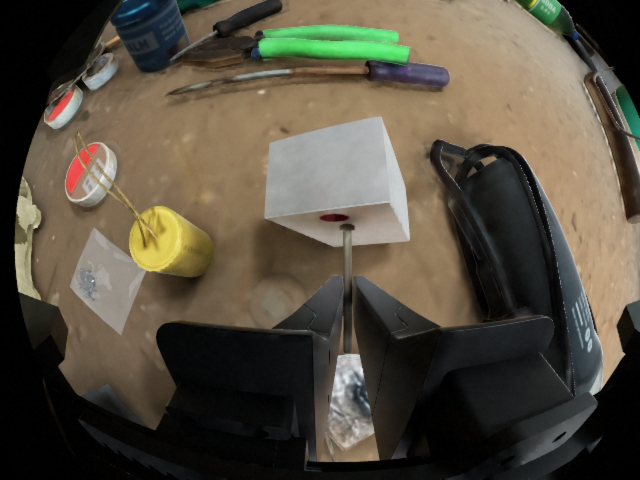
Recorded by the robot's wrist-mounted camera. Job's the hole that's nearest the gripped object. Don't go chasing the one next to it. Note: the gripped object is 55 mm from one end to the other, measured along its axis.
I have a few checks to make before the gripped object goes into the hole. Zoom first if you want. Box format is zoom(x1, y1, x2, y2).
zoom(300, 190, 400, 290)
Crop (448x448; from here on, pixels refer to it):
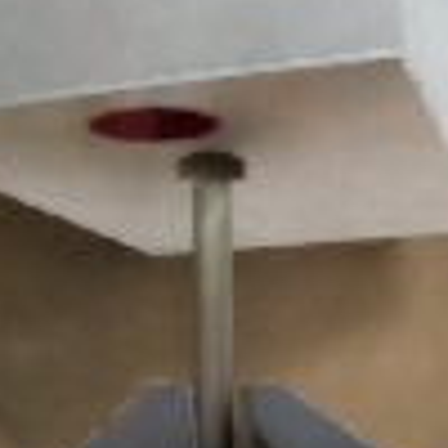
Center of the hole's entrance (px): [155, 125]
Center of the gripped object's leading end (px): [210, 154]
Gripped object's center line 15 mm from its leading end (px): [213, 309]
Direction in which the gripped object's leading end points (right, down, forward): [0.00, -0.98, 0.18]
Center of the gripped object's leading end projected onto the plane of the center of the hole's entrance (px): [210, 136]
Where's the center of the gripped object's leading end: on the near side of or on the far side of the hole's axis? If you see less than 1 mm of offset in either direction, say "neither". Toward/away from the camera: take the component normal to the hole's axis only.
Far side
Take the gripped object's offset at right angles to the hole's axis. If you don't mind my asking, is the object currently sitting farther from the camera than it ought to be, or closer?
farther
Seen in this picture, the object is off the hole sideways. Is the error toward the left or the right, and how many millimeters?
Toward the right, 5.2 mm
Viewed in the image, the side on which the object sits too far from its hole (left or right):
Right
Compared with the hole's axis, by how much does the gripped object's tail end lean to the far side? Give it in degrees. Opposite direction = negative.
0.4
